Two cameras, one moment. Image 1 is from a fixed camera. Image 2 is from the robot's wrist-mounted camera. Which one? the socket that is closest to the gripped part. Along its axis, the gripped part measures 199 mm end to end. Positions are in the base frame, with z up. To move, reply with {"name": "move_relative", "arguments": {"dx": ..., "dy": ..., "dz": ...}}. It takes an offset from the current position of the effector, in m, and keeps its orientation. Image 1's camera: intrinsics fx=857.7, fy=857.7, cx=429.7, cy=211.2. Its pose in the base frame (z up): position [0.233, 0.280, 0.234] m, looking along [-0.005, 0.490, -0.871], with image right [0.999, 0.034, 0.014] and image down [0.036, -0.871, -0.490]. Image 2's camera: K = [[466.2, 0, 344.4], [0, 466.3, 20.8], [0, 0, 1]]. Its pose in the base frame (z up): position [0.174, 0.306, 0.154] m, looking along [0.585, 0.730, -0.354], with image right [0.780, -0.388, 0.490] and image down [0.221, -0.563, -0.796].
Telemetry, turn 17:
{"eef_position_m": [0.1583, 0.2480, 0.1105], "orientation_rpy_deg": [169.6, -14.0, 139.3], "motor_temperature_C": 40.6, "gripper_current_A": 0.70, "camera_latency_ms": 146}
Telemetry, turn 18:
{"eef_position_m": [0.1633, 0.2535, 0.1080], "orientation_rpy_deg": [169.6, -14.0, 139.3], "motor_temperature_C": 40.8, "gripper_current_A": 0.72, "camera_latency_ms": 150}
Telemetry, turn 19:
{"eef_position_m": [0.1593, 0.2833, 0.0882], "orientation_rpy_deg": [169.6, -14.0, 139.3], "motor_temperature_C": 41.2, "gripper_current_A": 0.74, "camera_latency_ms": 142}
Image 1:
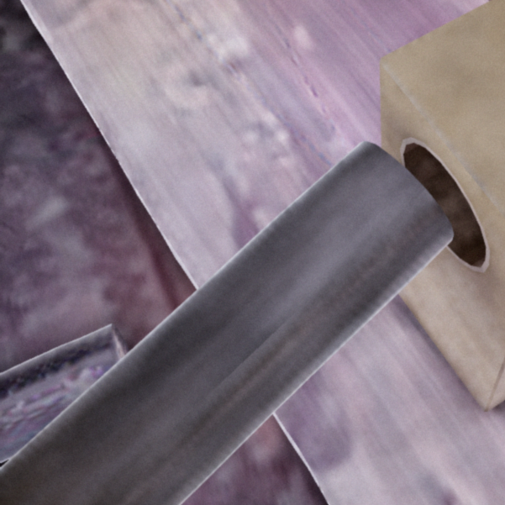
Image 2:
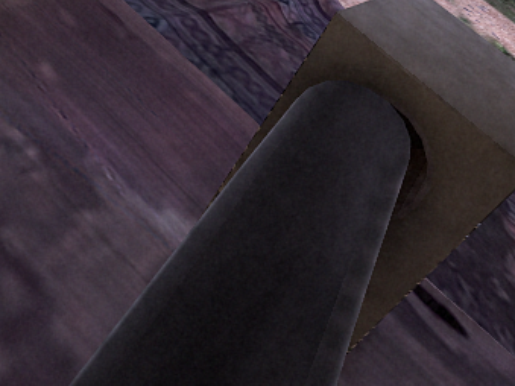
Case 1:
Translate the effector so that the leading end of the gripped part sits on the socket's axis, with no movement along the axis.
{"name": "move_relative", "arguments": {"dx": 0.0024, "dy": -0.0032, "dz": -0.0042}}
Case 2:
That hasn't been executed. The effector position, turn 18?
[0.1633, 0.2535, 0.1080]
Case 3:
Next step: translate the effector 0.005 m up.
{"name": "move_relative", "arguments": {"dx": 0.0000, "dy": 0.0000, "dz": 0.0050}}
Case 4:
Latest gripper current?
0.74 A
